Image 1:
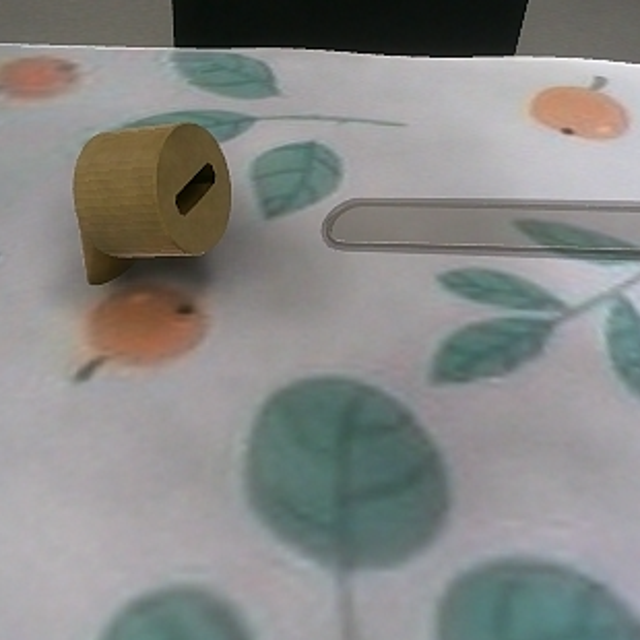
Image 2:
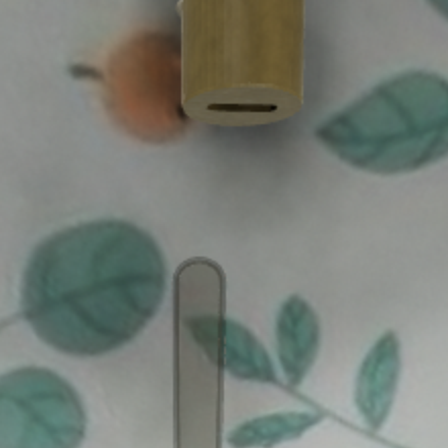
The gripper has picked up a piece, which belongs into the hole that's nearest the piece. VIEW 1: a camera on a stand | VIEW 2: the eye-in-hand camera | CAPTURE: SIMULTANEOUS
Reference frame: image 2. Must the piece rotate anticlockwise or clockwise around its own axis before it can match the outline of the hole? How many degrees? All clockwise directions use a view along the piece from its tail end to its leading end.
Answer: 12 degrees clockwise

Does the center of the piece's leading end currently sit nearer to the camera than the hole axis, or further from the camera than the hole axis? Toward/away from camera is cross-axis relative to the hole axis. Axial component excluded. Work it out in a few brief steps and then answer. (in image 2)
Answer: Image 2: leading end at (199, 256), hole at (242, 107)
Image 1: leading end at (323, 223), hole at (196, 189)
Let g be the gap along the axis, d the offset away from image 2's camera, and s the offset to the right in image 2
s ≈ -8.1 mm
In image 2 it looks 25.8 mm out along the axis: 0.96 g + 0.3 d + 0.01 s = 25.8
In image 1 it looks 6.3 mm across the axis (down is positive): 0.82 d - 0.58 s = 6.3
Solving: g = 26.3 mm, d = 2.0 mm
=> further

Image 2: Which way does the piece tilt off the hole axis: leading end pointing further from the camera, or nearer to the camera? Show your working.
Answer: If it were straight, the piece would be seen about 83° from end-on
It's seen about 88° from end-on
Its tail end leans 88 - 83 = 5° further from the camera, so its leading end points nearer to the camera
=> nearer
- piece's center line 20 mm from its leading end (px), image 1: (455, 228)
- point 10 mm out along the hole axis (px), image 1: (246, 185)
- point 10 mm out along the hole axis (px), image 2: (241, 164)
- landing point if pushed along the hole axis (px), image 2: (198, 112)
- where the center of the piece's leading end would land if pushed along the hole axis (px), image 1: (180, 229)
